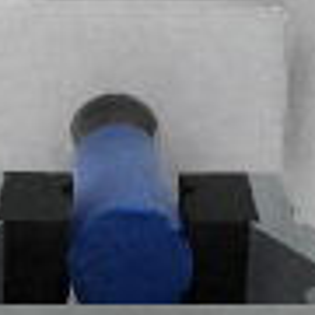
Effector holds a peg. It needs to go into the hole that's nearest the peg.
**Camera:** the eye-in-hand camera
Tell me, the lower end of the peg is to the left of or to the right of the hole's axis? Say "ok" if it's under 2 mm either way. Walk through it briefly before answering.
Leading end at (117, 167), hole at (113, 140)
Gap along the axis ≈ 3.3 mm
Pushed straight in, it lands at (116, 162)
Its miss has a component of 3.1 px to the right
Scale that way ≈ 5.52 px/mm
Offset = 3.1 / 5.52 = 0.6 mm
Answer: ok
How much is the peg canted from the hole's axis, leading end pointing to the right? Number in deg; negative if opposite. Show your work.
Leading end at (117, 167)
50 mm back along its center line: (129, 266)
If it were straight, that would be at (130, 261)
The difference has a component of 0.5 px to the left
At about 7.81 px/mm, that's 0.5 / 7.81 = 0.1 mm
Its back end leans asin(0.1 / 50) = 0° that way
Answer: 0
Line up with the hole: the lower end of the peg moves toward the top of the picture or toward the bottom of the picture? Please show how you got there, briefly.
Leading end at (117, 167), hole at (113, 140)
Gap along the axis ≈ 3.3 mm
Pushed straight in, it lands at (116, 162)
Its miss has a component of 22.3 px toward the bottom of the picture
Scale that way ≈ 5.57 px/mm
Offset = 22.3 / 5.57 = 4.0 mm
Answer: Up
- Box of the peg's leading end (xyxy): [71, 122, 162, 212]
